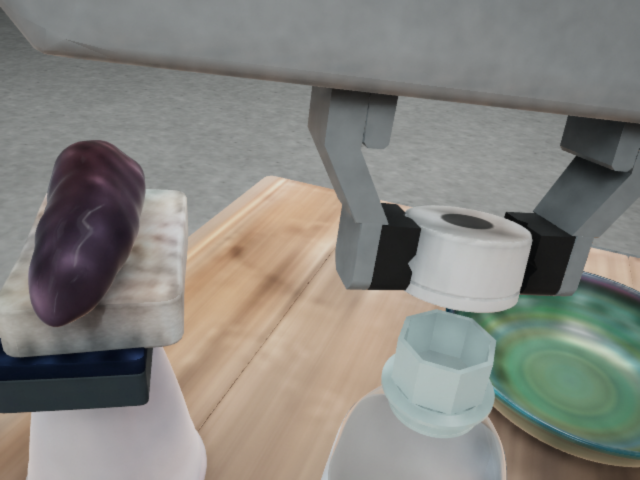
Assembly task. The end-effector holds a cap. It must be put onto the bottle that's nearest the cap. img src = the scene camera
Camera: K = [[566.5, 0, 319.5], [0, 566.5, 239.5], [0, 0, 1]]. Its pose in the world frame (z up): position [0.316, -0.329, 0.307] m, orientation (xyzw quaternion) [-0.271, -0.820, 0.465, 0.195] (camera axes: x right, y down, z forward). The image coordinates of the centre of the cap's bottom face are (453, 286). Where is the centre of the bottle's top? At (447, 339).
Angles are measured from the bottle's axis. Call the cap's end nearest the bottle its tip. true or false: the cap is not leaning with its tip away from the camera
true
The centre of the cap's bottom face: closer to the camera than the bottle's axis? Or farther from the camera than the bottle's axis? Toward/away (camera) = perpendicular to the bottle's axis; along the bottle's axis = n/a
Farther
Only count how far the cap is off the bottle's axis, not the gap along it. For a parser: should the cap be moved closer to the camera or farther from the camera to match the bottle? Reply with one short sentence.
It should be moved closer to the camera.
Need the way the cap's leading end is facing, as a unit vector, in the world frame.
[0.17, 0.13, -0.98]
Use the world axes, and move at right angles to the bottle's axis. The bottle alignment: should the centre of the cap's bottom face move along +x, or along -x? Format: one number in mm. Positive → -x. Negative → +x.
-1.6
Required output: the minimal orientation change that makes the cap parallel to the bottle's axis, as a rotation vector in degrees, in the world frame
[-7, 10, 0]
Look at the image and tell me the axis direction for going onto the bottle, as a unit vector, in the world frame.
[0.00, 0.00, -1.00]
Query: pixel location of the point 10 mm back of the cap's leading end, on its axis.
(461, 249)
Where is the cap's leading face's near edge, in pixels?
(447, 309)
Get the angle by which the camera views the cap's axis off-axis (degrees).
70
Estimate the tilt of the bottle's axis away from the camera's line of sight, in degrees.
53
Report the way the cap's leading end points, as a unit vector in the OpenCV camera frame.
[-0.12, 0.95, 0.30]
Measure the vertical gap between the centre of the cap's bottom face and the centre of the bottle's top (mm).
14.7
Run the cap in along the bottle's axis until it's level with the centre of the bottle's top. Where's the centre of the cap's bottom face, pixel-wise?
(443, 331)
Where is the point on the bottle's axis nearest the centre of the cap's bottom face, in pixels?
(458, 293)
